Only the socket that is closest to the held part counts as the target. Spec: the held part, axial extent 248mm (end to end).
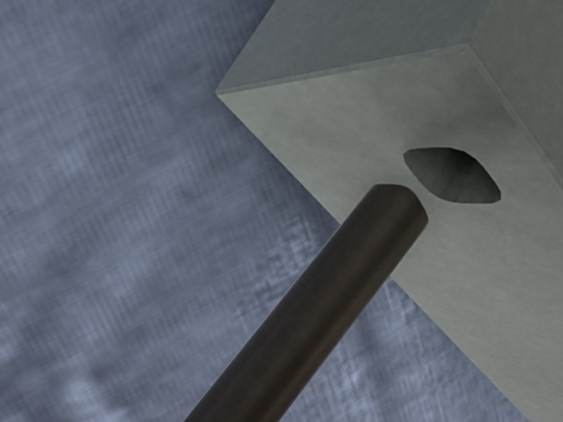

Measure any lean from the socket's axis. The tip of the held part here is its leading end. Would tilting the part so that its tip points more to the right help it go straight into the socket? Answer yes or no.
no
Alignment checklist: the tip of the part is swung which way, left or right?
right
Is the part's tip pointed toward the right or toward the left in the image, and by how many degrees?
Toward the right, 8°
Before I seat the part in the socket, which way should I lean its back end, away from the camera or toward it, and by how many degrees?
Away from the camera, by 5 degrees.
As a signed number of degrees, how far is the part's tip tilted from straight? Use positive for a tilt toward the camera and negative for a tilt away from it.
-5°
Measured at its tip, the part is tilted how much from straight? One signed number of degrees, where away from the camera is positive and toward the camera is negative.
+5°
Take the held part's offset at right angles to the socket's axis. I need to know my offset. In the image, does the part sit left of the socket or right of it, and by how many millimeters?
Left of it, 3.3 mm
